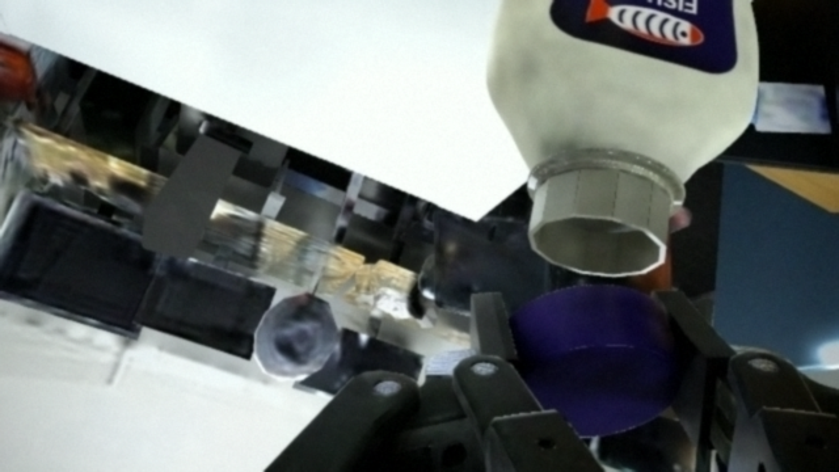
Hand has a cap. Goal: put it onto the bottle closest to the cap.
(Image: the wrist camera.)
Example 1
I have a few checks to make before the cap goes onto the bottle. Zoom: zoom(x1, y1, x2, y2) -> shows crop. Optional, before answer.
zoom(440, 132, 780, 472)
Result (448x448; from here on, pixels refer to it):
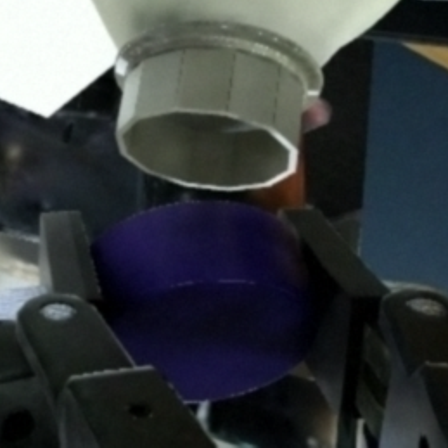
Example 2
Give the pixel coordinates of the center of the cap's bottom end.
(184, 269)
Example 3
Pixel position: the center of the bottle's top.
(204, 152)
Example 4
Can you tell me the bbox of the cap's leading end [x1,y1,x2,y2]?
[74, 197, 298, 328]
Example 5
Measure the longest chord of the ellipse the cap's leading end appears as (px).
226 px
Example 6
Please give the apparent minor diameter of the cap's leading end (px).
128 px
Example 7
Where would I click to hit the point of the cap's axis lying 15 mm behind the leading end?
(199, 340)
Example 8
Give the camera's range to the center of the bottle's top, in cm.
17.4 cm
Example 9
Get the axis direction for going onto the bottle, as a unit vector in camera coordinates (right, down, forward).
[0.24, -0.88, 0.40]
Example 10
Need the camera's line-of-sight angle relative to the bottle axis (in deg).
64 degrees
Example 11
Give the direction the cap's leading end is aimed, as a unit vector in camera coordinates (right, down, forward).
[0.01, -0.71, 0.70]
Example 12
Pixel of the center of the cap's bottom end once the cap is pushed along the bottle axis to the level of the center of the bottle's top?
(202, 152)
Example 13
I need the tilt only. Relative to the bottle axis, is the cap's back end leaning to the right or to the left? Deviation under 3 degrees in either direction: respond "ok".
right
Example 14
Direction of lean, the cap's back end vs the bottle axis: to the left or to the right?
right
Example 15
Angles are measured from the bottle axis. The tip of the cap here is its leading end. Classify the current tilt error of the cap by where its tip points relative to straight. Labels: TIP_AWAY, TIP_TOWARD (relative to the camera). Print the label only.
TIP_AWAY
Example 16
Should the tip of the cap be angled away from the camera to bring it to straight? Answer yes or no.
no
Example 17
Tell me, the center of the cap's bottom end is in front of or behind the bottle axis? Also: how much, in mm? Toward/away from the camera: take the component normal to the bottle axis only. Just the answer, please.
in front, 0.1 mm
